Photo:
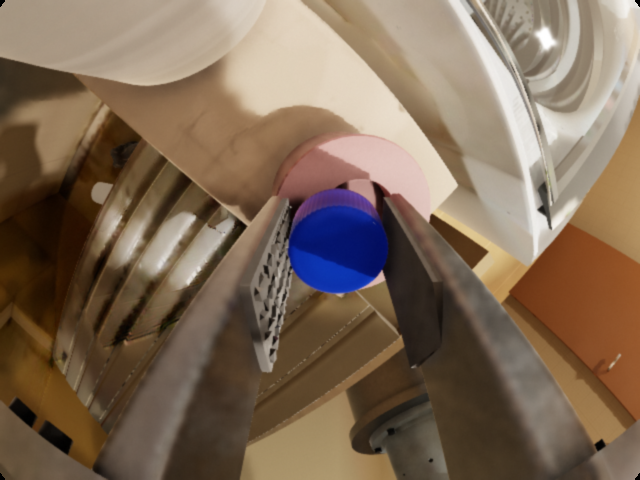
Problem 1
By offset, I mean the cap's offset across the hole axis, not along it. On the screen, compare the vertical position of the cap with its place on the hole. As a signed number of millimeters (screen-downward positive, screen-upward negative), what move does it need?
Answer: -1.0 mm
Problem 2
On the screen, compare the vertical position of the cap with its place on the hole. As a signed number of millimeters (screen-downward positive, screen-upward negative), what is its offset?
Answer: +1.0 mm
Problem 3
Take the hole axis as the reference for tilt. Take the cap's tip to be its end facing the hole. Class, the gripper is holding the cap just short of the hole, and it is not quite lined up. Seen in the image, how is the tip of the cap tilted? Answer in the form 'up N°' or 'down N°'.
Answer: up 4°
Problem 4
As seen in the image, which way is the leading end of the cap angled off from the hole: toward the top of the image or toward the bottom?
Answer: top
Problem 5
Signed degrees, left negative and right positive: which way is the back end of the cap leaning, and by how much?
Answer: -11°
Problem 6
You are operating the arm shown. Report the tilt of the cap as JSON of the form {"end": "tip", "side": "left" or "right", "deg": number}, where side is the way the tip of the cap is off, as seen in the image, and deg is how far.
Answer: {"end": "tip", "side": "right", "deg": 11}
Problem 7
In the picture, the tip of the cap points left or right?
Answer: right
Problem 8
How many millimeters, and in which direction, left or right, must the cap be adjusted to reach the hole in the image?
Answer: 9.9 mm, right
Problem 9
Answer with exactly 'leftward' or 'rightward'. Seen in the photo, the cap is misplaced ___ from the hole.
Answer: leftward
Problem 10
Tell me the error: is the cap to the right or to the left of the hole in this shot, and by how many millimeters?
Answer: To the left, 9.9 millimeters
